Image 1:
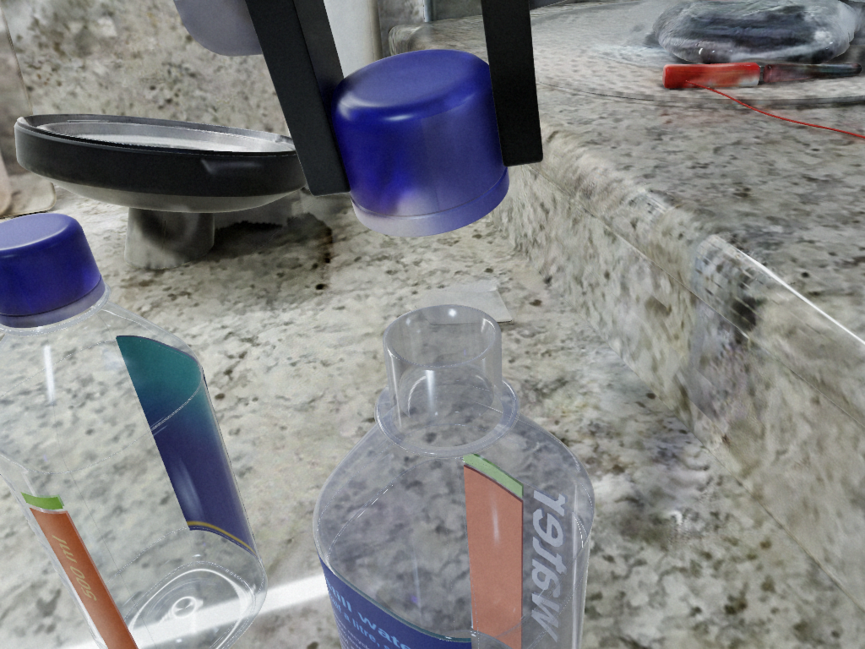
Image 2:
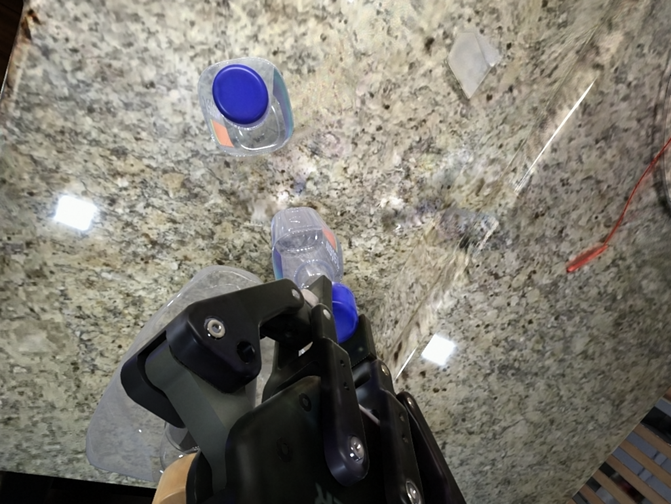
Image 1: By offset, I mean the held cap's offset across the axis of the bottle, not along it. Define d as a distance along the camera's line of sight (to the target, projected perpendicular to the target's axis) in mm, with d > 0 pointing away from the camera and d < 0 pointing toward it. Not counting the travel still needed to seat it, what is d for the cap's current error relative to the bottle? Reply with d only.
6
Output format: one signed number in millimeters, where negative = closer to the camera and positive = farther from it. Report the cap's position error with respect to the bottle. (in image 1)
6
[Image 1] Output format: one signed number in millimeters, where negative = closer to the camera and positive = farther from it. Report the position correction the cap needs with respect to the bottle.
-6
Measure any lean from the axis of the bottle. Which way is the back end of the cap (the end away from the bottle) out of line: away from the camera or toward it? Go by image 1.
Toward it
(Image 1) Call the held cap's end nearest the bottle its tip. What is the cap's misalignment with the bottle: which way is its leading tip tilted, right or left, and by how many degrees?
Right, 6 degrees
